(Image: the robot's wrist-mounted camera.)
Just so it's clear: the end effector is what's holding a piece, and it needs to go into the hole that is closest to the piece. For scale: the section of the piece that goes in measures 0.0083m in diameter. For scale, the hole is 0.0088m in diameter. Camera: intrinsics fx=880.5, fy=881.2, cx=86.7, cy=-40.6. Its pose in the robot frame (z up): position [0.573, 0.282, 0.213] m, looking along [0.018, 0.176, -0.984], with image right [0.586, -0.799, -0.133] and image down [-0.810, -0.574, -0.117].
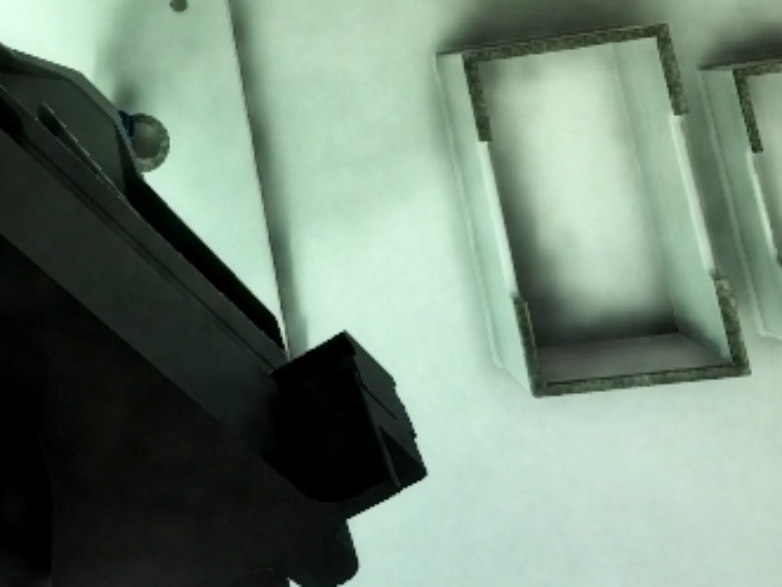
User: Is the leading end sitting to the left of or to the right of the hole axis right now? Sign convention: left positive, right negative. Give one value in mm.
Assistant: 5

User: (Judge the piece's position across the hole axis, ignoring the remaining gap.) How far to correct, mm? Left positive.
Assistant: -5 mm

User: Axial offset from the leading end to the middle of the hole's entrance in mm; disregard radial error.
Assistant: Unclear from nearly end-on: roughly 0 to 8 mm. A look from the side would help.

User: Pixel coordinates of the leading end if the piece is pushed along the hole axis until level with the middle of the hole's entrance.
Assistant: (119, 127)

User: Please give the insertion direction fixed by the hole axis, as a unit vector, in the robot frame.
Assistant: [0.00, 0.00, -1.00]

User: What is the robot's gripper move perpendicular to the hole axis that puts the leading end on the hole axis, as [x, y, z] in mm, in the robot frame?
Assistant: [0.0, -5.7, 0.0]

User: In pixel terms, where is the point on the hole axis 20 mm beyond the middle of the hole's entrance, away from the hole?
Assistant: (133, 152)

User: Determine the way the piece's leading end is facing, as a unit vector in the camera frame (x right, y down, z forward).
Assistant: [0.44, 0.17, 0.88]

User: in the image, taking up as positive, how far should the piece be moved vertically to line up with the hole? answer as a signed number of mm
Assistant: -3 mm

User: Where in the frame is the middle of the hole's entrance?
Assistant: (140, 143)

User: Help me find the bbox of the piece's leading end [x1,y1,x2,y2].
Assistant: [100, 109, 135, 148]

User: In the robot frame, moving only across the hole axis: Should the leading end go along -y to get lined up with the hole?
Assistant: Yes
